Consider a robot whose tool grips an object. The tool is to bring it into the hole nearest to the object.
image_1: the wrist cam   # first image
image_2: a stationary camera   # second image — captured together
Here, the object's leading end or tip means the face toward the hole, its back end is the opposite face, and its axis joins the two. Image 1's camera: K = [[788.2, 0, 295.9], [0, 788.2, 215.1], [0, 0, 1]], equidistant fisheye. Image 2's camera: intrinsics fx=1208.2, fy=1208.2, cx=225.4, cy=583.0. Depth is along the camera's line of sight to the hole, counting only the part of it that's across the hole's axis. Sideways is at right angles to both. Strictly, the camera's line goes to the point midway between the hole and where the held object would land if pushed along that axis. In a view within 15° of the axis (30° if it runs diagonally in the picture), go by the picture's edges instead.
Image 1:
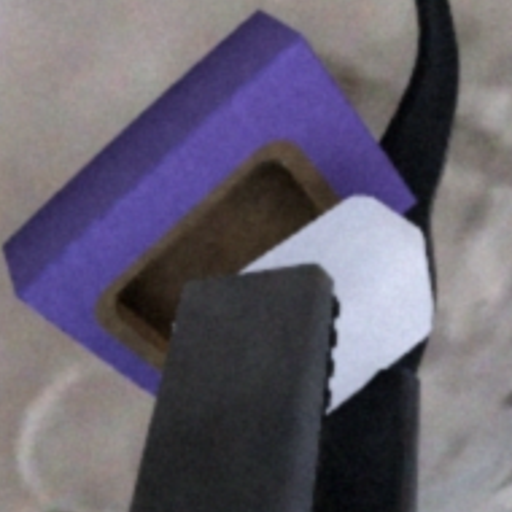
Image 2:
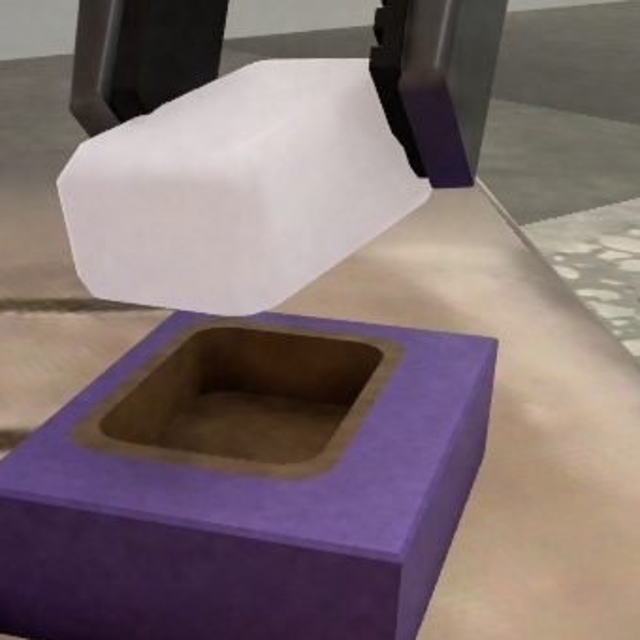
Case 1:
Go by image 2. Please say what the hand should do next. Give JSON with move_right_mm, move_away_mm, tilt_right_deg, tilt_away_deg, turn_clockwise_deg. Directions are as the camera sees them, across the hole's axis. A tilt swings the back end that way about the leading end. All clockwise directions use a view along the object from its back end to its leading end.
{"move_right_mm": -1.6, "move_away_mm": 5.0, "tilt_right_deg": 9, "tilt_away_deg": 4, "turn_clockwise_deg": -17}
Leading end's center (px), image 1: [283, 300]
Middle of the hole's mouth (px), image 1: [230, 269]
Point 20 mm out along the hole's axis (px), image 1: [277, 331]
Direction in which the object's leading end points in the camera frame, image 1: [-0.58, -0.45, 0.68]
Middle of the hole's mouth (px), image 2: [250, 386]
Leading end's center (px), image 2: [266, 248]
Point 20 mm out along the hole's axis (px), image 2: [253, 224]
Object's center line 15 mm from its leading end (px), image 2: [247, 111]
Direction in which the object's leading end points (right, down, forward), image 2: [0.15, 0.82, 0.56]
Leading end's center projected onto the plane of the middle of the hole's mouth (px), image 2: [262, 402]
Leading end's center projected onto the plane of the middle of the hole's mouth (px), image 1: [239, 244]
